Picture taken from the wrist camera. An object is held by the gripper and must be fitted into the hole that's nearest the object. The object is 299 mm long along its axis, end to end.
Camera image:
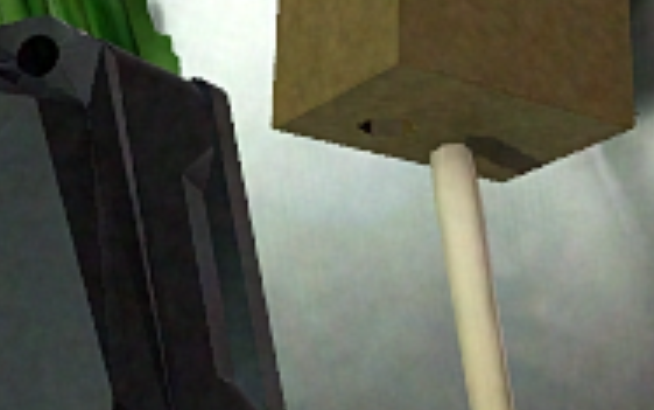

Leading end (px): (449,144)
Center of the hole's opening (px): (388,127)
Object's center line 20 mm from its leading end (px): (469,269)
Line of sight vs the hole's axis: 69°
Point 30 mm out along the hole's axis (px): (384,324)
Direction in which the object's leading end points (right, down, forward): [-0.21, -0.85, 0.48]
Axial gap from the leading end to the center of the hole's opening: 3.0 mm
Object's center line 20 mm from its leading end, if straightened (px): (449,274)
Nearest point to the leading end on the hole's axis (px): (387,146)
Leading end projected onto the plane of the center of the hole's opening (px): (449,125)
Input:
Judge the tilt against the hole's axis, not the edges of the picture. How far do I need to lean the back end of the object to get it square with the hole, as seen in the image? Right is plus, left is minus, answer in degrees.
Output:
-8°
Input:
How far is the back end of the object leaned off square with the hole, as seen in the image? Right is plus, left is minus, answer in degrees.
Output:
8°
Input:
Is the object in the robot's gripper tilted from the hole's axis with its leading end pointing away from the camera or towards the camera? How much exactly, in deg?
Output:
5° away
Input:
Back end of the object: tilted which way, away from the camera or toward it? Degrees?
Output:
Toward the camera, 5°
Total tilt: 10°
